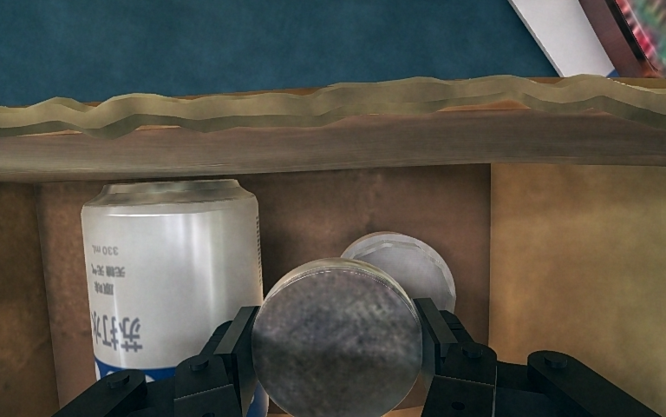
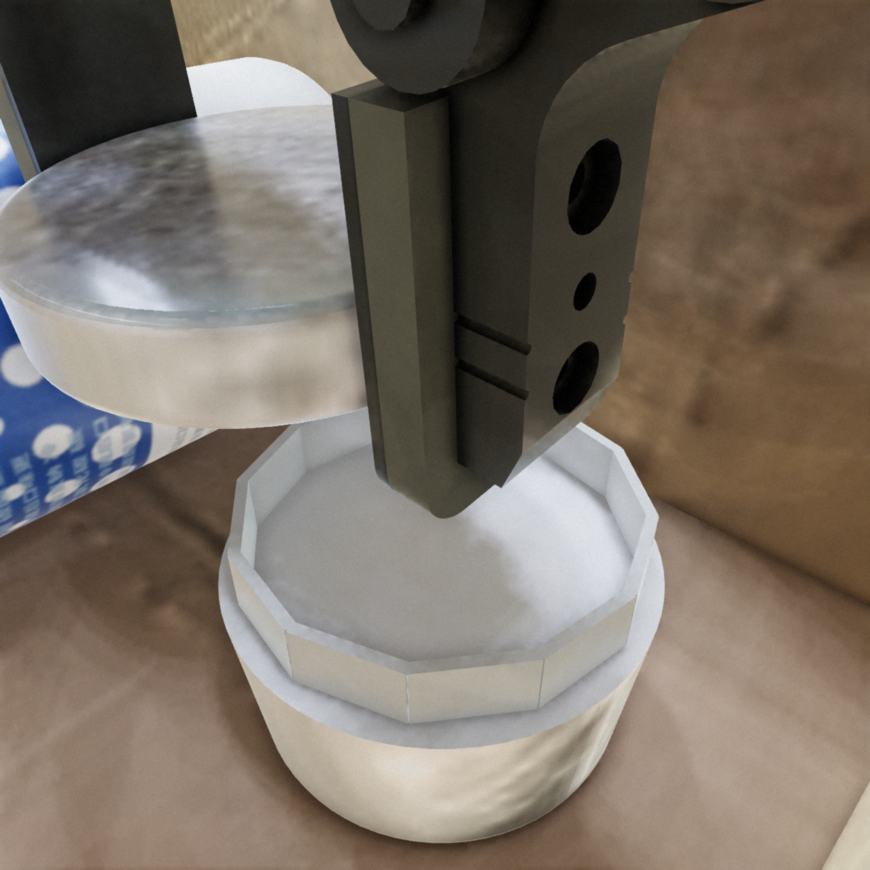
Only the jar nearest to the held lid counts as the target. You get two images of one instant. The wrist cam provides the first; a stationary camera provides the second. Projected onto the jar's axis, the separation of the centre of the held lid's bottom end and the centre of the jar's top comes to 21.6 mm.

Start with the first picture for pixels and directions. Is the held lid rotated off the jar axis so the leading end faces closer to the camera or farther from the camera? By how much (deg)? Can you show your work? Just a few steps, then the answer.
If it were straight, the held lid would be seen about 23° from end-on
It's seen about 26° from end-on
Its rear end leans 26 - 23 = 3° farther from the camera, so its leading end points closer to the camera
Final answer: 3° closer
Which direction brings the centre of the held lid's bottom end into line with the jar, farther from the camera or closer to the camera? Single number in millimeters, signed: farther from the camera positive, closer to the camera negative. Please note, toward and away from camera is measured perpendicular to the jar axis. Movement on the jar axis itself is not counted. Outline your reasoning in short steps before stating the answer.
The first picture: leading end at [337, 334], jar at [393, 304]
The second picture: leading end at [284, 280], jar at [441, 497]
Let g be the gap along the axis, d the offset away from the first picture's camera, and s the offset to the right in the first picture
s ≈ -22.6 mm
In the first picture it looks 3.1 mm out along the axis: 0.34 g + 0.92 d + 0.19 s = 3.1
In the second picture it looks 25.0 mm out along the axis: 0.76 g - 0.53 d - 0.38 s = 25.0
Solving: g = 21.6 mm, d = 0.0 mm
Final answer: 0.0
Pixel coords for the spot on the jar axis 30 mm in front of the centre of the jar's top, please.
[404, 334]
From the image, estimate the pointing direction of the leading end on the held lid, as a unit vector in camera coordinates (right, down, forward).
[0.01, -0.16, 0.99]
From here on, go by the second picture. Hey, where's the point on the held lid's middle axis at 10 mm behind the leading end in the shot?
[268, 197]
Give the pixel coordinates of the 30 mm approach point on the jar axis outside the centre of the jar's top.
[442, 258]
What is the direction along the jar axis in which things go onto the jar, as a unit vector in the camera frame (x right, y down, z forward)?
[0.00, 0.81, 0.59]
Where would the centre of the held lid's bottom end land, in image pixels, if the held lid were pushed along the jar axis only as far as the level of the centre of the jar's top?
[303, 431]
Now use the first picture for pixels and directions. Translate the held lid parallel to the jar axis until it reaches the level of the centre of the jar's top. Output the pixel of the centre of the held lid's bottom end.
[337, 312]
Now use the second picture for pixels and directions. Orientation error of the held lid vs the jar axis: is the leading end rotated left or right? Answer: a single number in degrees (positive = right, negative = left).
2
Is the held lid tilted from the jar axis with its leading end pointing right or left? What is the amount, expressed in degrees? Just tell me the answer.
2° right
